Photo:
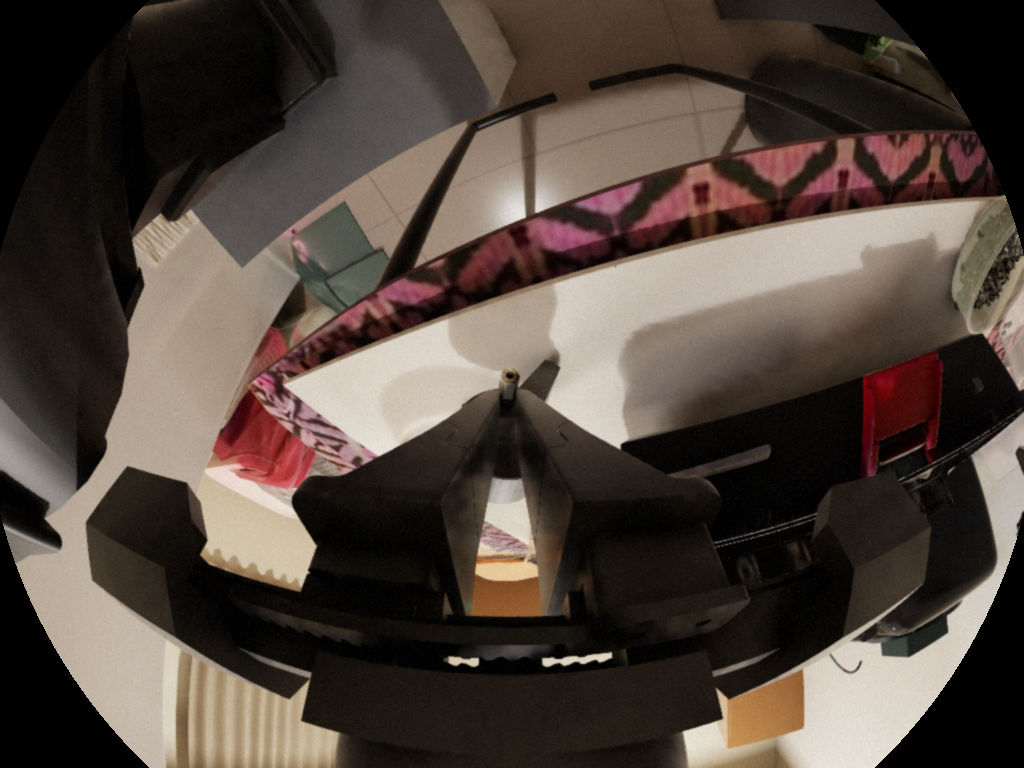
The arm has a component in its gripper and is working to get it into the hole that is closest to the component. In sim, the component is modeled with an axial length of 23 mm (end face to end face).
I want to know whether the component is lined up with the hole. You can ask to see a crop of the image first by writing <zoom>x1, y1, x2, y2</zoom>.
<zoom>440, 350, 560, 470</zoom>
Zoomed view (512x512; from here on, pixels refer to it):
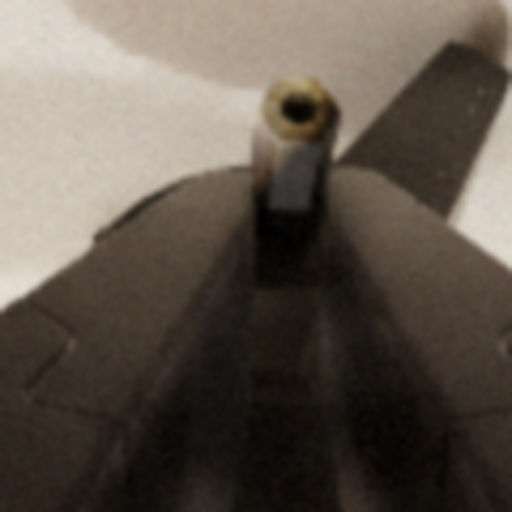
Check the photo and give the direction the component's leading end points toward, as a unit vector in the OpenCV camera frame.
[-0.08, 0.49, 0.87]
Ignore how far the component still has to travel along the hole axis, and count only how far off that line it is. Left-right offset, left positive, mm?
2.6 mm
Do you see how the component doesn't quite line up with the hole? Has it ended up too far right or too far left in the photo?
It's ended up too far left.
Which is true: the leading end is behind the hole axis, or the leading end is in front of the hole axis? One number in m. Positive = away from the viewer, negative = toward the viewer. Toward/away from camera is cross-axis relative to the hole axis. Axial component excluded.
0.0059
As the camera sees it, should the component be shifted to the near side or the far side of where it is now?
the near side
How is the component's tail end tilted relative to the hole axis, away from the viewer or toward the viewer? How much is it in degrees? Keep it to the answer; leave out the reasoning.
9° toward
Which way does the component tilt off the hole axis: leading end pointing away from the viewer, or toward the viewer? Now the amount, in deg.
9° away
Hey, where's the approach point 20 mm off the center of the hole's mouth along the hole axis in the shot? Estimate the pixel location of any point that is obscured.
(320, 210)
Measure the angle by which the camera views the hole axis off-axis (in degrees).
31
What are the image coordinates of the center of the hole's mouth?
(286, 342)
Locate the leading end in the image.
(279, 243)
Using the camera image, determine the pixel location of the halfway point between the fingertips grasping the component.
(298, 206)
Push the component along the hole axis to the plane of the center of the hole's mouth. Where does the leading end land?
(270, 281)
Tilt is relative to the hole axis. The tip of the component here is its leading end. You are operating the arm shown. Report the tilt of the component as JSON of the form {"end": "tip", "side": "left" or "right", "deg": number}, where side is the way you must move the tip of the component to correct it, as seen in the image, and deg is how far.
{"end": "tip", "side": "left", "deg": 2}
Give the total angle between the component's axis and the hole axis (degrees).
9
